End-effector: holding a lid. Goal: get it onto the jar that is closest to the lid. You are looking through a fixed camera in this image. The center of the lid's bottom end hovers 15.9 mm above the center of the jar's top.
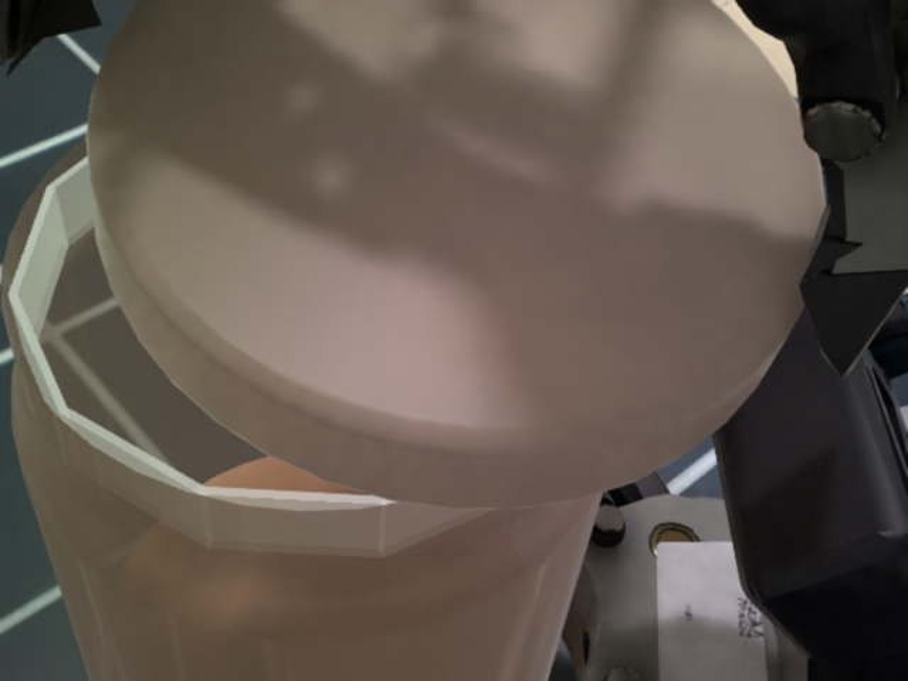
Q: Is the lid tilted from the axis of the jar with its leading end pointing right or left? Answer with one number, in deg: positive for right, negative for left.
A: -4

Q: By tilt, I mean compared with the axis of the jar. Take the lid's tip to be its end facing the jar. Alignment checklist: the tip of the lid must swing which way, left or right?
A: right

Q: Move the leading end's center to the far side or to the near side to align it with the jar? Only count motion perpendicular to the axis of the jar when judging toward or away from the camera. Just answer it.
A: Far side

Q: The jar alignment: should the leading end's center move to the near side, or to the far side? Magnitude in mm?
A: Far side, 2.2 mm

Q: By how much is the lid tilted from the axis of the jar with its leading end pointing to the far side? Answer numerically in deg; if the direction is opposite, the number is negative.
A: 8

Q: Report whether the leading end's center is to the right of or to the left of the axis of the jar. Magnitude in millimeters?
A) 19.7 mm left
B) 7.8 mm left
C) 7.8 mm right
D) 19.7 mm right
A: D

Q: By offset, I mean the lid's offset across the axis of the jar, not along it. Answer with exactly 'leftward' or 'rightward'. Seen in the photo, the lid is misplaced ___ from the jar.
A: rightward
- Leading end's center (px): (453, 202)
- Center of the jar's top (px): (326, 258)
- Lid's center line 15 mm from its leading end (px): (468, 134)
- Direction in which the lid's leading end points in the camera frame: [-0.15, 0.55, 0.82]
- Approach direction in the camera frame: [-0.08, 0.66, 0.74]
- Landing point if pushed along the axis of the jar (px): (445, 274)
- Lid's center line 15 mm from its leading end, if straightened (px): (461, 124)
